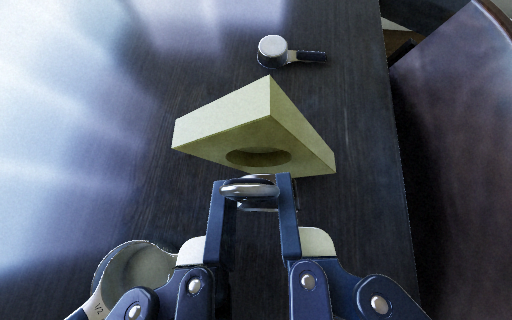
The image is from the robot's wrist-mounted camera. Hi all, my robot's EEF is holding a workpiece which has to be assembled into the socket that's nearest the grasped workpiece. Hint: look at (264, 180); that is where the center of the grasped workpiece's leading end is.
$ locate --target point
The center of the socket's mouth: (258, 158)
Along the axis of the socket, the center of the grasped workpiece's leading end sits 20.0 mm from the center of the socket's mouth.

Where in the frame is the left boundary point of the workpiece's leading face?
(234, 179)
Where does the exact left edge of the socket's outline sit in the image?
(225, 158)
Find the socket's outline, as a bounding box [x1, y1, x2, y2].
[225, 146, 292, 167]
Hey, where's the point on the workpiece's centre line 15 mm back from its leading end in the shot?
(264, 196)
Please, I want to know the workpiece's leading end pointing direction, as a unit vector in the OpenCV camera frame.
[0.02, -0.95, 0.31]
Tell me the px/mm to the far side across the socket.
0.3
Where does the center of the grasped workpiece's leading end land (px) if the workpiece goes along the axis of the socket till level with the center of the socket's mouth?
(264, 159)
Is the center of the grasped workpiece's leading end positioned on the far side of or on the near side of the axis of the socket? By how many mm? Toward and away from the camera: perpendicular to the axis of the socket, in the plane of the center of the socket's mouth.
Hard to tell from this view: somewhere between 0 mm and 14 mm to the far side. I'd look again from closer, or from another side.
